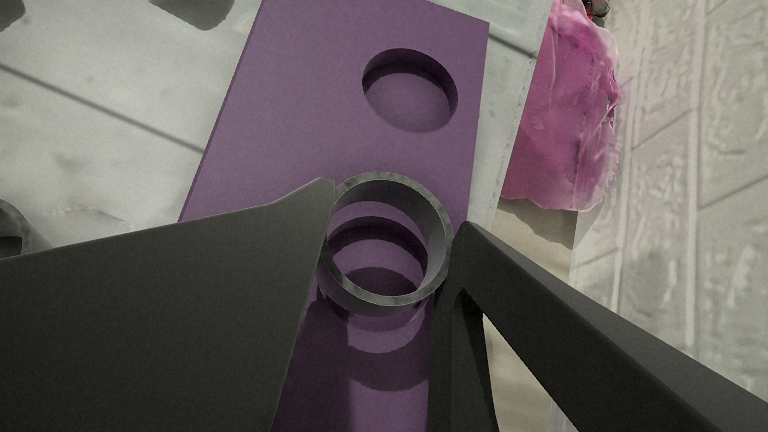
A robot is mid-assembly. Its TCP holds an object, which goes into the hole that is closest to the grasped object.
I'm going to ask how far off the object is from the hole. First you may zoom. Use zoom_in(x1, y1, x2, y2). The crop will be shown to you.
zoom_in(250, 130, 480, 360)
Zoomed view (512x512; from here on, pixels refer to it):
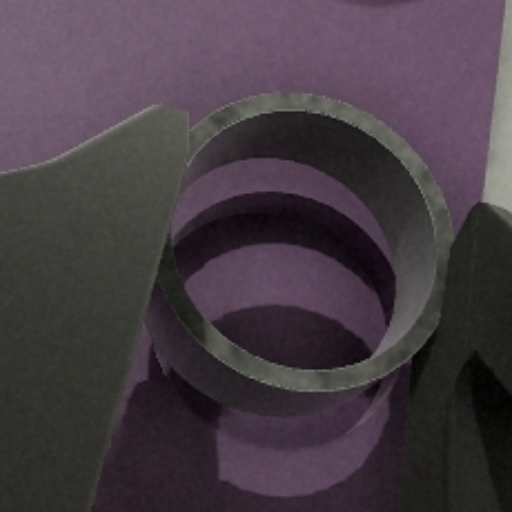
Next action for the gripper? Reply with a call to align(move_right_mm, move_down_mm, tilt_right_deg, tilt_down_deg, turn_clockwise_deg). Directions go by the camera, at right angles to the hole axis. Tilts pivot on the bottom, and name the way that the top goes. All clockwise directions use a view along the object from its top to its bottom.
align(3.5, 0.2, 0, 0, 0)
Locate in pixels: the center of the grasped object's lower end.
(277, 273)
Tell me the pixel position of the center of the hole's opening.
(281, 314)
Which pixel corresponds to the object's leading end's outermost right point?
(413, 284)
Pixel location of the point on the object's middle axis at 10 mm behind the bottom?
(304, 238)
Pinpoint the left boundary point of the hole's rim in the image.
(148, 304)
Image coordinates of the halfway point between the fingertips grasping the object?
(309, 218)
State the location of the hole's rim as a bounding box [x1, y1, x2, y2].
[149, 191, 407, 448]
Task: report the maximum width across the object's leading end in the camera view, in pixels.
288 px
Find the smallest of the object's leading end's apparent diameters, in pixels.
265 px
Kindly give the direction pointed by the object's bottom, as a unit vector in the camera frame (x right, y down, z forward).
[-0.25, 0.37, 0.89]
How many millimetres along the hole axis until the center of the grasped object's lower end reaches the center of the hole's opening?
13 mm
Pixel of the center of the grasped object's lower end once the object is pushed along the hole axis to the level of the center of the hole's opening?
(248, 310)
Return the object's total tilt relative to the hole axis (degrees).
0°
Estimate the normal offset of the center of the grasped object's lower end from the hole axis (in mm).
4 mm
